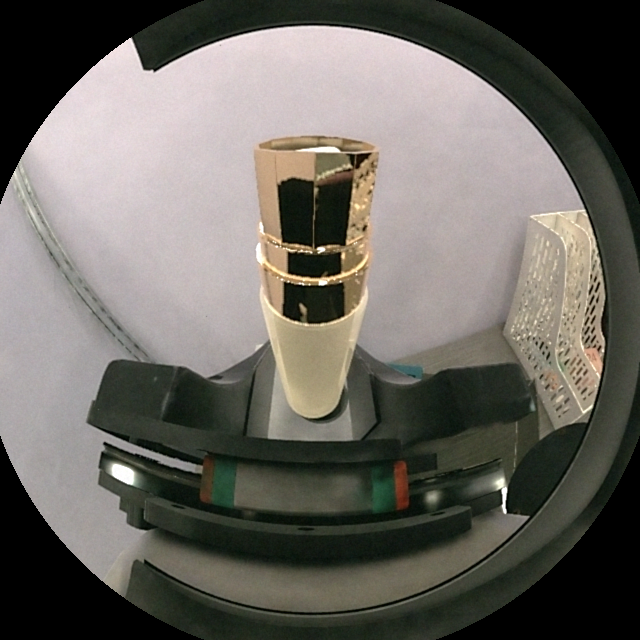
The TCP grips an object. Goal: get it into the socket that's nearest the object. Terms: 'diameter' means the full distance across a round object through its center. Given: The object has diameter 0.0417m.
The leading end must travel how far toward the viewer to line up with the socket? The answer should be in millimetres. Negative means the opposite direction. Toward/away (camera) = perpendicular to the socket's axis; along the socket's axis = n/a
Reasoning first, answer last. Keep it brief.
Leading end at [313, 392], socket at [320, 396]
Gap along the axis ≈ 19.3 mm
Pushed straight in, it lands at [313, 400]
Its miss has a component of 3.8 px toward the viewer
Scale that way ≈ 1.09 px/mm
Offset = 3.8 / 1.09 = 3.5 mm
Answer: -3.5
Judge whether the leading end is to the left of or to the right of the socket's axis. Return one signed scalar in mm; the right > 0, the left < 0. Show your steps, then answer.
Leading end at [313, 392], socket at [320, 396]
Gap along the axis ≈ 19.3 mm
Pushed straight in, it lands at [313, 400]
Its miss has a component of 7.4 px to the left
Scale that way ≈ 1.17 px/mm
Offset = 7.4 / 1.17 = 6.3 mm
Answer: -6.3
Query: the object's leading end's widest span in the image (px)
53
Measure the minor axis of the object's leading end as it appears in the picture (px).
49
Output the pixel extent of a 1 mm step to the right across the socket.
1.2
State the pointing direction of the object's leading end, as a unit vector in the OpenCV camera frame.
[-0.03, 0.62, 0.78]
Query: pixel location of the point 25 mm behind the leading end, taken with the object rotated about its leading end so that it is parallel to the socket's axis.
[313, 380]
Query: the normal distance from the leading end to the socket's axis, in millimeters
7.2
